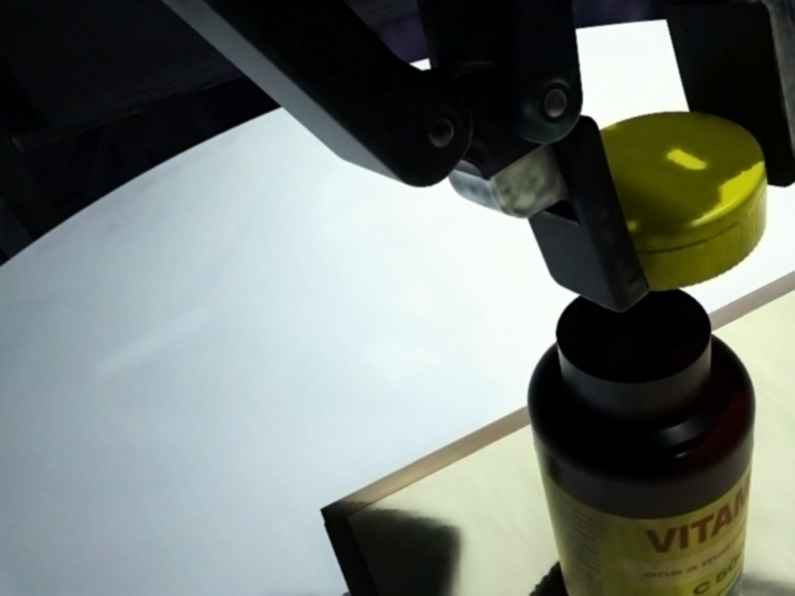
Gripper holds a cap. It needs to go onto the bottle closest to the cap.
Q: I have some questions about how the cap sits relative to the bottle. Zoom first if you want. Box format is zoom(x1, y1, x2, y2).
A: zoom(435, 130, 795, 490)
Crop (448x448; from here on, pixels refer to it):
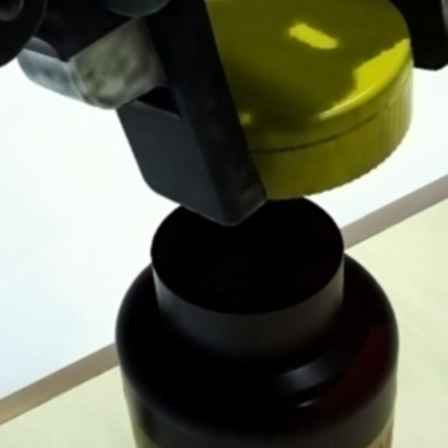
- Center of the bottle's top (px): [243, 245]
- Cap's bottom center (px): [279, 114]
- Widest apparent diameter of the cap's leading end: 256 px
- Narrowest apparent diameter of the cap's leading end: 158 px
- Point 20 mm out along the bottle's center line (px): [237, 156]
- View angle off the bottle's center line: 46°
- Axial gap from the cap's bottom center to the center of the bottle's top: 19.5 mm
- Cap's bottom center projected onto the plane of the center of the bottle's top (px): [282, 202]
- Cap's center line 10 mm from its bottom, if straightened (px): [277, 64]
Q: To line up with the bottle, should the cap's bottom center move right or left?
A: Left
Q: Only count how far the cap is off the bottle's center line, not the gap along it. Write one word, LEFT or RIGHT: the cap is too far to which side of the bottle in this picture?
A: RIGHT
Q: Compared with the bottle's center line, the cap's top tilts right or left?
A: Left
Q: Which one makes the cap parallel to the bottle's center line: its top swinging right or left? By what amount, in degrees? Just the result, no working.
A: Right, 3°
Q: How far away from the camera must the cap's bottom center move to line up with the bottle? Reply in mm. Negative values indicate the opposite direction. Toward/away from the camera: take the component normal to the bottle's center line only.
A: -10.9
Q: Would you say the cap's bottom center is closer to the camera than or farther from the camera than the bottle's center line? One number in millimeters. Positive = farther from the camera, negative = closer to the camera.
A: 10.9
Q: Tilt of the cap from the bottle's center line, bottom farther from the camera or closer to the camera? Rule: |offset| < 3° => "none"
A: Farther
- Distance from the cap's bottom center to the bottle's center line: 12.9 mm
